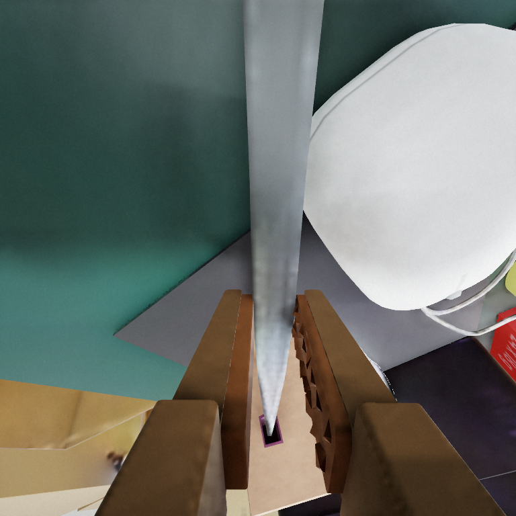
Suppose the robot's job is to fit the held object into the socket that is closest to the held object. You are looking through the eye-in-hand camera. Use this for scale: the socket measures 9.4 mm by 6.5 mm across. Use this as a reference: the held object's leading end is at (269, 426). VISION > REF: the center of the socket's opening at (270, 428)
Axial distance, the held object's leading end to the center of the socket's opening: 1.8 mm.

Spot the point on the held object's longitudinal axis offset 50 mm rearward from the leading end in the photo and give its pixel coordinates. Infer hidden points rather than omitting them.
(271, 348)
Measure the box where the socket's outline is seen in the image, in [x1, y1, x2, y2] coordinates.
[260, 413, 281, 444]
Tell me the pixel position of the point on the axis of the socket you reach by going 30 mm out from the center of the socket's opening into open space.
(270, 407)
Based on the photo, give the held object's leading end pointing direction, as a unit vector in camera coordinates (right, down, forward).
[0.01, 0.83, 0.56]
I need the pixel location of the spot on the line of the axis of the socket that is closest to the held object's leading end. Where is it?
(270, 427)
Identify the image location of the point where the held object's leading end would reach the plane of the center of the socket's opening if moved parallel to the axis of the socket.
(269, 427)
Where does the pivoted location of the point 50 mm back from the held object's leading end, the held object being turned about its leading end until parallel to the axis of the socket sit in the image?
(268, 381)
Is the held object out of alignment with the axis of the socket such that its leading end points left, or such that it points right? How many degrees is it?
left, 1°
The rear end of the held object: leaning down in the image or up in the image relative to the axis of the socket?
up
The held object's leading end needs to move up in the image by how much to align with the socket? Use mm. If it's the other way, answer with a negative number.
-0.6
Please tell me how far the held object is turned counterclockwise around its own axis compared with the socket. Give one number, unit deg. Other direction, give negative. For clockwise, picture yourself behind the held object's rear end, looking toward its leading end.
-13
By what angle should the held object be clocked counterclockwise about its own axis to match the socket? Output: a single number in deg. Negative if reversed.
13
